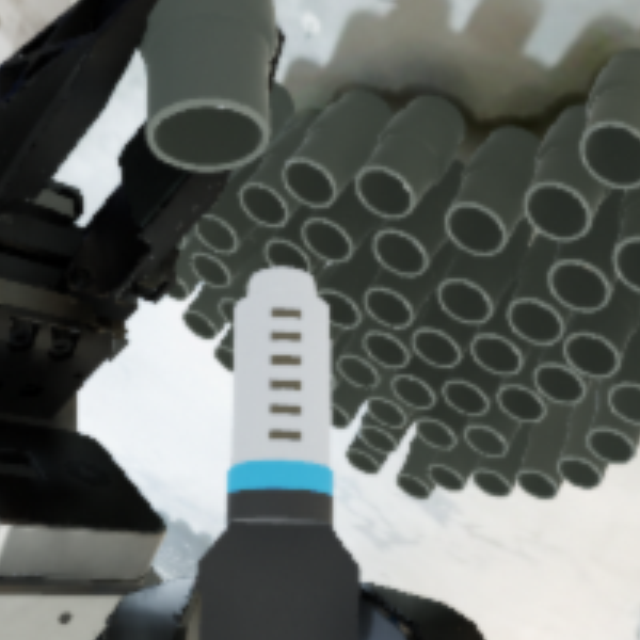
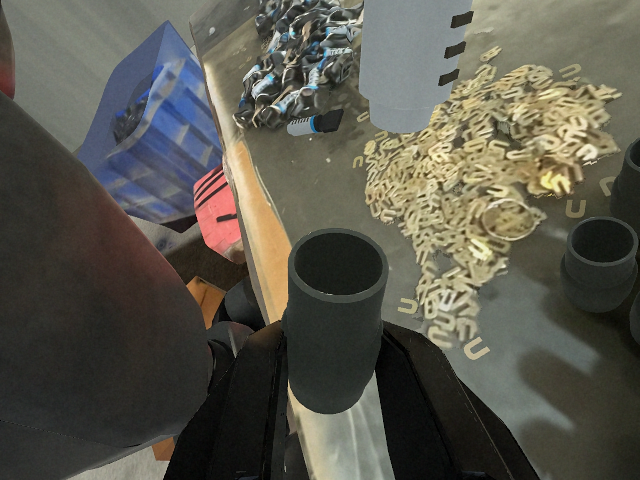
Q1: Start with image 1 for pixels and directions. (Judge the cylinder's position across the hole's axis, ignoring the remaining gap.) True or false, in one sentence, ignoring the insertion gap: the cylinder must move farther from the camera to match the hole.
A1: False, it must not move farther from the camera.
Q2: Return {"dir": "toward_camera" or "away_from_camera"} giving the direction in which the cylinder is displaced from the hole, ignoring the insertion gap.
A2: {"dir": "away_from_camera"}
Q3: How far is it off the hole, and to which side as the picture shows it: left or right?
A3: 11.3 mm to the right
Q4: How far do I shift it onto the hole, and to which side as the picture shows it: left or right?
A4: 11.3 mm to the left
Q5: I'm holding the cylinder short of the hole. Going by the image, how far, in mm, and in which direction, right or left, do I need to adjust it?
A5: 11.3 mm, left
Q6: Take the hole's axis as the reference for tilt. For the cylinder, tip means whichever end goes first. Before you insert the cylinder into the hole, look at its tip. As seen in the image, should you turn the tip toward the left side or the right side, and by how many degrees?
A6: The left side, 2.0 degrees
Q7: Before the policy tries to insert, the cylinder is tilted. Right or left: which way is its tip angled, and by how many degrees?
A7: Right, 2.0 degrees
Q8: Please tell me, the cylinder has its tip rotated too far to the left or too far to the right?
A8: Too far to the right.
